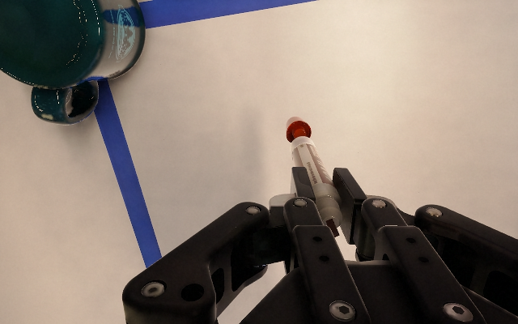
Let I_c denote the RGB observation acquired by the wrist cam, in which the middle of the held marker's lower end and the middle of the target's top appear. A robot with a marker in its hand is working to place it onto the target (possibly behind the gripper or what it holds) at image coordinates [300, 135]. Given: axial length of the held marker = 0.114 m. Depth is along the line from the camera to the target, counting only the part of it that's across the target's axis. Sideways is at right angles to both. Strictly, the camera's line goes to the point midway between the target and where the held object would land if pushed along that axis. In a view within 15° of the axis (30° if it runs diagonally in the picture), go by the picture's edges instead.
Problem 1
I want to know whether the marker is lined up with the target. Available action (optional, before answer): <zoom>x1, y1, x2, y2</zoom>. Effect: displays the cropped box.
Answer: <zoom>250, 100, 350, 200</zoom>
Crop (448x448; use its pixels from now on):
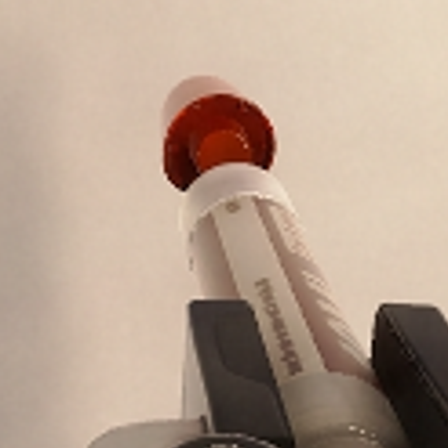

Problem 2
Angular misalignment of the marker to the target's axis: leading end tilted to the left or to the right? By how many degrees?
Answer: 1° right

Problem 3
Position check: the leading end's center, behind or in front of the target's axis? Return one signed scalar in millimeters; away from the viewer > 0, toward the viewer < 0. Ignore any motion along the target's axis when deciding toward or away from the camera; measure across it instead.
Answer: 9

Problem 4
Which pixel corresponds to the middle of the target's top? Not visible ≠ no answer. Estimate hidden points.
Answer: [224, 157]

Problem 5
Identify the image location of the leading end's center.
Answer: [234, 215]

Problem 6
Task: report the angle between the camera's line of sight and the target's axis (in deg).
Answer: 17

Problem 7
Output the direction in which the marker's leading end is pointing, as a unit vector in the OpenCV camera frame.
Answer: [0.00, -0.35, 0.94]

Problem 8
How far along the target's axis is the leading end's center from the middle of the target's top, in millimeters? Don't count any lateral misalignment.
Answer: 1 mm

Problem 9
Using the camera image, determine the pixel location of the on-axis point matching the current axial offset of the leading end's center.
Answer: [225, 160]

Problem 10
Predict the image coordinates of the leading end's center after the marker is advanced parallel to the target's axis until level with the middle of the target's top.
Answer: [233, 212]
